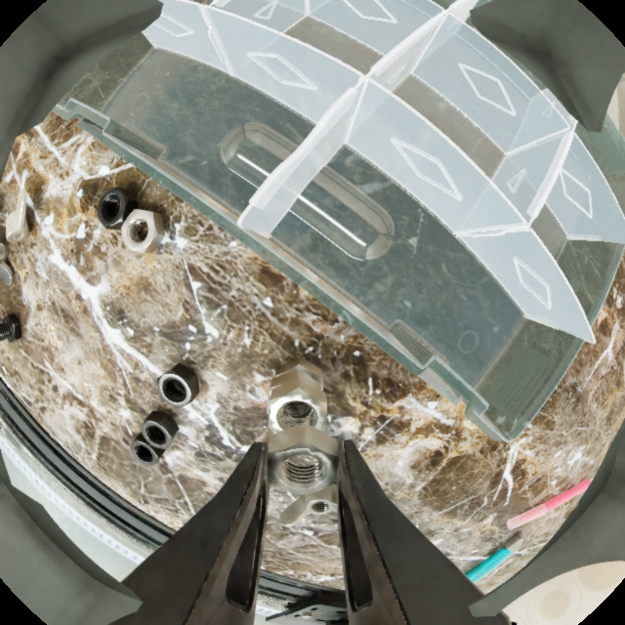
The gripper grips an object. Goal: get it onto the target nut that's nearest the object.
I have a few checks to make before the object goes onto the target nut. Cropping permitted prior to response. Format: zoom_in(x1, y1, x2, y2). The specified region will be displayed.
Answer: zoom_in(260, 370, 390, 500)
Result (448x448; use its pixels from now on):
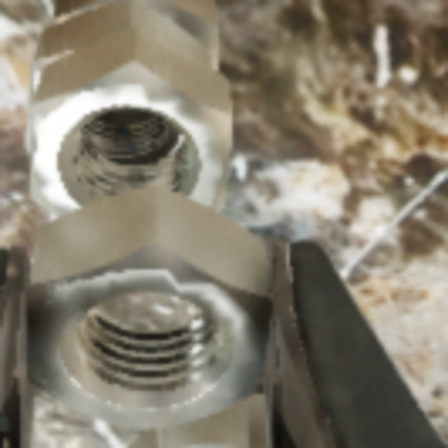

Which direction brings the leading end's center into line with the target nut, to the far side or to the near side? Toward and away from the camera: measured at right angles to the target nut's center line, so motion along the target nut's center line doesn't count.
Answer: near side

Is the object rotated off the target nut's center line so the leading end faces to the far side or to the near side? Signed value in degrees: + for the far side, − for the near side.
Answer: -1

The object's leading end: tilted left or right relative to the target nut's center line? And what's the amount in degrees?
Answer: 0 degrees

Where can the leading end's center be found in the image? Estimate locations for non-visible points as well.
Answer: (147, 276)

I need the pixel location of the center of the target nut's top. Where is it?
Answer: (128, 166)

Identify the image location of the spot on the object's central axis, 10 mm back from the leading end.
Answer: (146, 337)

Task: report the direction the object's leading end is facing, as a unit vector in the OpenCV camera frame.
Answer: [-0.02, -0.20, 0.98]

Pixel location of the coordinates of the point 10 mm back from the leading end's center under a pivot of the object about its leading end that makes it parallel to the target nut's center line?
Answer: (145, 336)

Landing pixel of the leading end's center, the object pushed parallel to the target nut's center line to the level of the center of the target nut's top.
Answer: (149, 206)
